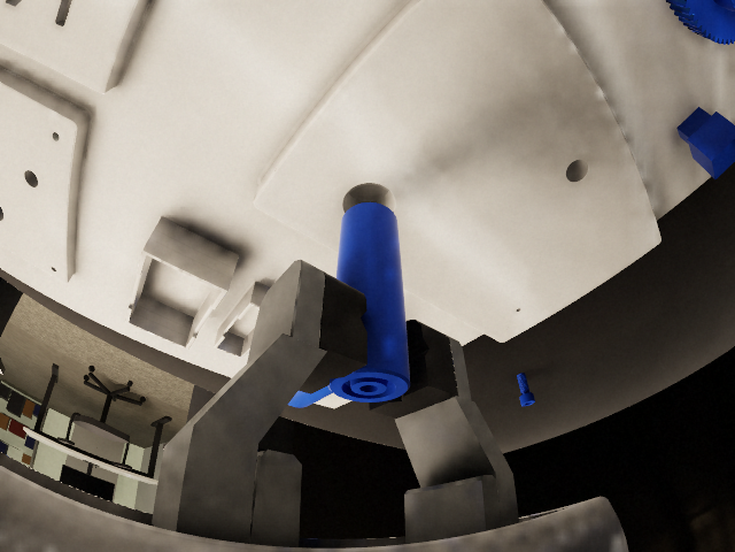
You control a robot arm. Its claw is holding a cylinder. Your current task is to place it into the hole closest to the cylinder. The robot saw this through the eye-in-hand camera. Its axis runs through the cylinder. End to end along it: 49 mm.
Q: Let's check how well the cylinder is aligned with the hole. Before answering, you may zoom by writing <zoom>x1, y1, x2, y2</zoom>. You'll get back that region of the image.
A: <zoom>200, 120, 510, 430</zoom>
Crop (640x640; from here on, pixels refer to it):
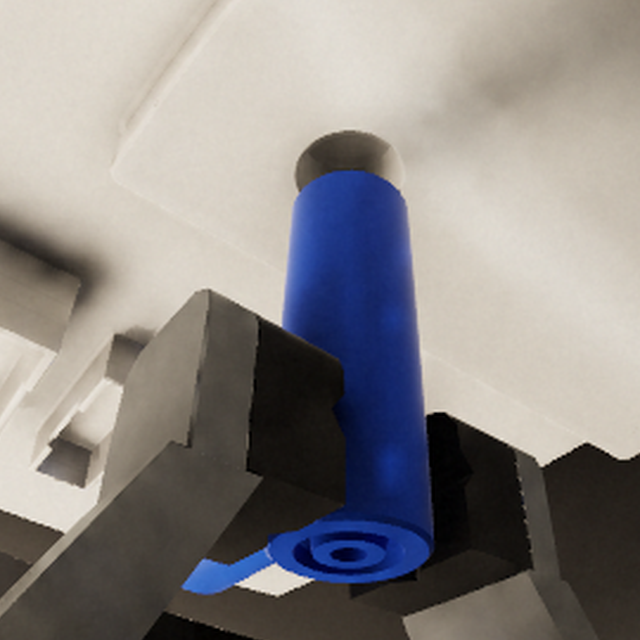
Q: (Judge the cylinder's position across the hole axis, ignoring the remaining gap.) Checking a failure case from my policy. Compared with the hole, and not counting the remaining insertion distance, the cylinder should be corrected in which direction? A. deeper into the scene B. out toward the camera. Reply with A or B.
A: A
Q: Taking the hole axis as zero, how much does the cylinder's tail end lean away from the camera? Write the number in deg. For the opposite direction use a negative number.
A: -0.3
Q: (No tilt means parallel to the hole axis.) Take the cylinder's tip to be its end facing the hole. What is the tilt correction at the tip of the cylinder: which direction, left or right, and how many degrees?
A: Left, 1.9°
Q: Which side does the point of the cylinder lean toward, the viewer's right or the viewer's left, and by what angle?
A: The viewer's right, 1.9°
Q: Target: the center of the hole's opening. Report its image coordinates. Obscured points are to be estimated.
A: [349, 176]
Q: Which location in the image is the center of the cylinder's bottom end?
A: [350, 215]
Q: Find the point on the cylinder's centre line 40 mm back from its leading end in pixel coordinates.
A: [349, 470]
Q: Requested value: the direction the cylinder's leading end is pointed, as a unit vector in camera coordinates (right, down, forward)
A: [0.01, -0.74, 0.67]
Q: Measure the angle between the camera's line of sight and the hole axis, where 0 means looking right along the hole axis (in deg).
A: 36.4°
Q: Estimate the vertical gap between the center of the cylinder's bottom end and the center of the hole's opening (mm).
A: 13.9 mm
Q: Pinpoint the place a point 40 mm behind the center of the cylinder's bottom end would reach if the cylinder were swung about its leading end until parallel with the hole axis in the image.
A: [362, 471]
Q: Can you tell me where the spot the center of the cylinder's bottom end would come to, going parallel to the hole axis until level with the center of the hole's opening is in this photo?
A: [347, 158]
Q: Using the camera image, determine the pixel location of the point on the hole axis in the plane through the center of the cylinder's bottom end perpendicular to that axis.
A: [352, 234]
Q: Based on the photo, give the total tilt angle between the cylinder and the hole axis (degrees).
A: 1.9°
